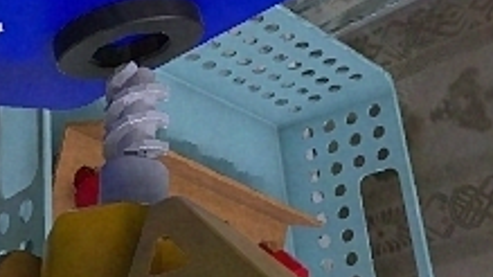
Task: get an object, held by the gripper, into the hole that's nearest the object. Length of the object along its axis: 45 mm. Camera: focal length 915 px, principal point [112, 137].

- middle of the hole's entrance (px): [131, 50]
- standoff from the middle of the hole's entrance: 3.3 mm
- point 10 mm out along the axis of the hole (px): [146, 110]
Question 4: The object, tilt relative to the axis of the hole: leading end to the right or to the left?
right
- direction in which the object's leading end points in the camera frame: [0.04, -0.87, 0.50]
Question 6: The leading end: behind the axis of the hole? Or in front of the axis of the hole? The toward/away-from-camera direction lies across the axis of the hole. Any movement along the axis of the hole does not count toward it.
behind
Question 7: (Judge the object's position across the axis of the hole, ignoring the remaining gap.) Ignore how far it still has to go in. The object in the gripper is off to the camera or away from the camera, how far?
Away from the camera, 3.0 mm.
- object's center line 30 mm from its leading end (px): [131, 249]
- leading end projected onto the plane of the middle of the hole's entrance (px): [133, 56]
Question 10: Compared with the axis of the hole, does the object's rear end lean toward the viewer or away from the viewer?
toward
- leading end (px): [138, 75]
